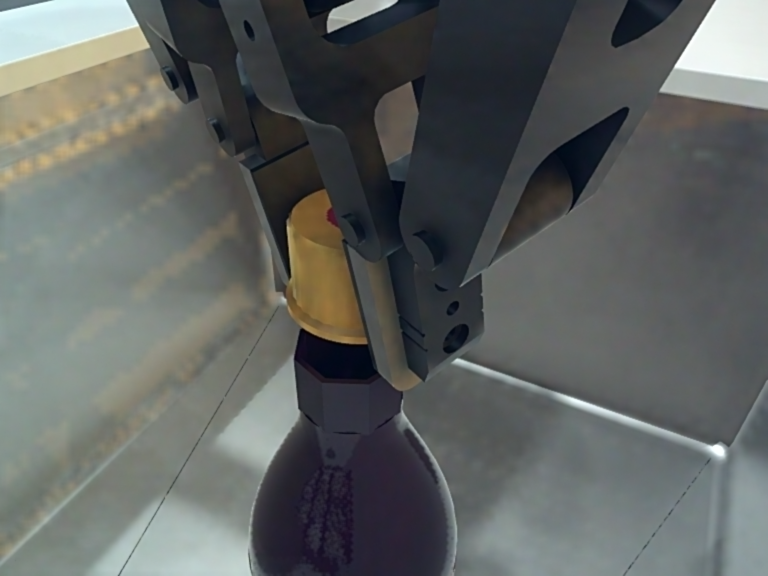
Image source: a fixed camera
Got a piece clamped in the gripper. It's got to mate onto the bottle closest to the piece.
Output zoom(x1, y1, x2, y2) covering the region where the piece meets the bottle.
zoom(250, 210, 460, 420)
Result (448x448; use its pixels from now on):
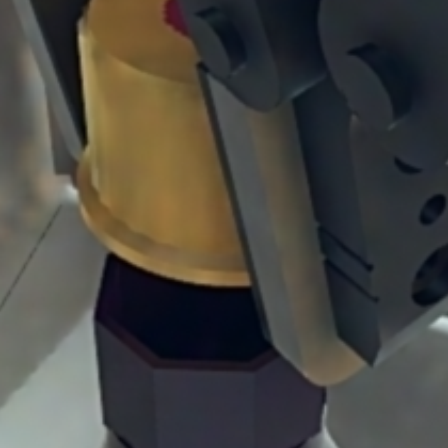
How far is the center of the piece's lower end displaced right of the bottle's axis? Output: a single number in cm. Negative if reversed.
+0.3
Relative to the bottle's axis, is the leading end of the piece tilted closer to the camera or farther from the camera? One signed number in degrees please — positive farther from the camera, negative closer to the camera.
-1.5
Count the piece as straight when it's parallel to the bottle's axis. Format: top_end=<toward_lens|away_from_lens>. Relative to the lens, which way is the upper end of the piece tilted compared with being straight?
top_end=away_from_lens
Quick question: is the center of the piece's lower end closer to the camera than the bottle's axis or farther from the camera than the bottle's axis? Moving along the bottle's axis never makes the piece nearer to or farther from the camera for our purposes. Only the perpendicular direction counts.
Farther
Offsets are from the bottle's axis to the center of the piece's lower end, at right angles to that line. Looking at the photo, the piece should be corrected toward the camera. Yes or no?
Yes
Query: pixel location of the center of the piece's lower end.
(239, 181)
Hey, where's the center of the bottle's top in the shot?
(212, 288)
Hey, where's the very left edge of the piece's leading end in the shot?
(78, 184)
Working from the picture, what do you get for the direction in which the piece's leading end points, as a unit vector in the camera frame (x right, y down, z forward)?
[-0.01, 0.82, 0.57]
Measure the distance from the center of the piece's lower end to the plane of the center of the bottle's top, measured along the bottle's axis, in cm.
1.3 cm
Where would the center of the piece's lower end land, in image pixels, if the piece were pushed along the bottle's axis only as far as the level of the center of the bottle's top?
(240, 275)
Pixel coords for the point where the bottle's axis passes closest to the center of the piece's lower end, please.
(210, 195)
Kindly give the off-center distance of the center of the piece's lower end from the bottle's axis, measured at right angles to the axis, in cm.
0.4 cm
